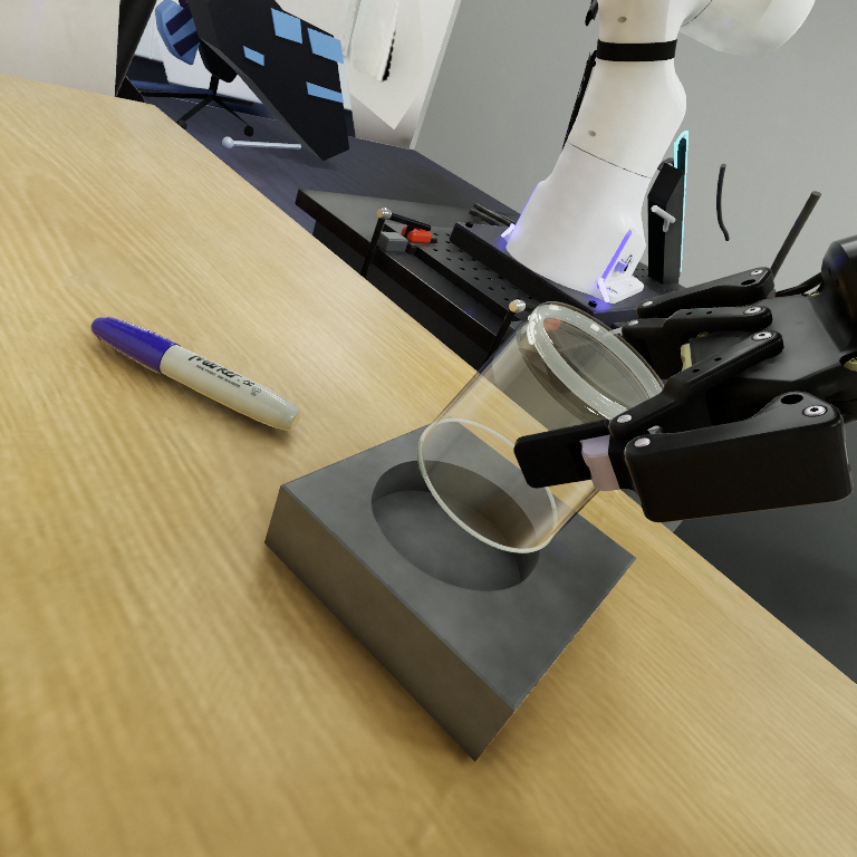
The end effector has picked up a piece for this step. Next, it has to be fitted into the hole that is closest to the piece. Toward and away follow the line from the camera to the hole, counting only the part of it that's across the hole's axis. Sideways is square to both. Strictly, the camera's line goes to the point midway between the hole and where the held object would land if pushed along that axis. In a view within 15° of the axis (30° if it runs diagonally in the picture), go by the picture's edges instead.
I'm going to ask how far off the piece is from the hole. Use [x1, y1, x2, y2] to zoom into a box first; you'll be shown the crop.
[180, 220, 660, 700]
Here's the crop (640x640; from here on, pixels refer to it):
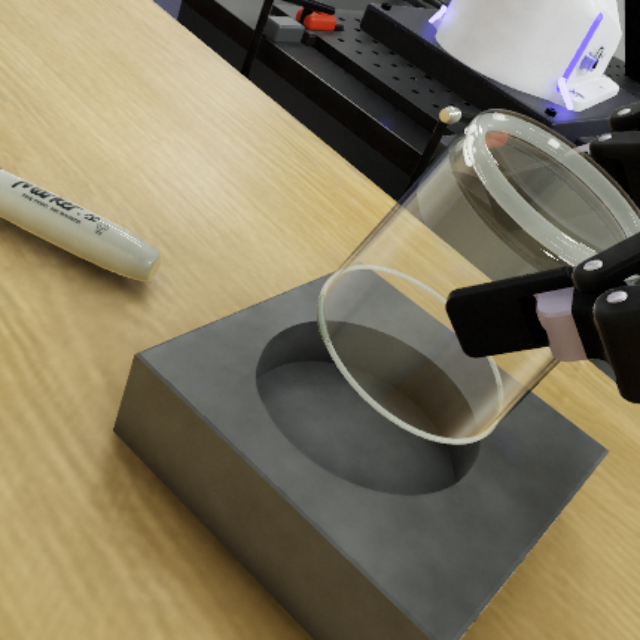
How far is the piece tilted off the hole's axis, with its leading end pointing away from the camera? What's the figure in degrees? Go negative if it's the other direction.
2
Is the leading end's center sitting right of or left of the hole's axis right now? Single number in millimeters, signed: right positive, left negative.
5.1
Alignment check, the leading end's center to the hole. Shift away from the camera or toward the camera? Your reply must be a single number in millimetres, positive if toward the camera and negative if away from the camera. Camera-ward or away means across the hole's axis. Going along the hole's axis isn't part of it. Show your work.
Leading end at (411, 351), hole at (370, 399)
Gap along the axis ≈ 14.1 mm
Pushed straight in, it lands at (396, 378)
Its miss has a component of 31.0 px away from the camera
Scale that way ≈ 1.63 px/mm
Offset = 31.0 / 1.63 = 19.0 mm
Answer: 19.0
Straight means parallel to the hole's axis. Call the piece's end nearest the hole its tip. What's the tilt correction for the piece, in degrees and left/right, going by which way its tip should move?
12° right
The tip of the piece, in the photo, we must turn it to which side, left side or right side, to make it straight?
right
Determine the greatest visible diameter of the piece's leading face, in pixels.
223 px
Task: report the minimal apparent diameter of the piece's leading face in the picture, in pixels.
126 px
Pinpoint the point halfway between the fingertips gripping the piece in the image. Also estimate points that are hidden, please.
(452, 265)
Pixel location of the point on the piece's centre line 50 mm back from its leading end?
(494, 262)
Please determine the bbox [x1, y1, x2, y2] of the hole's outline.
[255, 320, 480, 495]
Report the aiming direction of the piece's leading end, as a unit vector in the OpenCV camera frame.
[-0.50, 0.65, 0.57]
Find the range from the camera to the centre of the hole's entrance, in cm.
29.2 cm
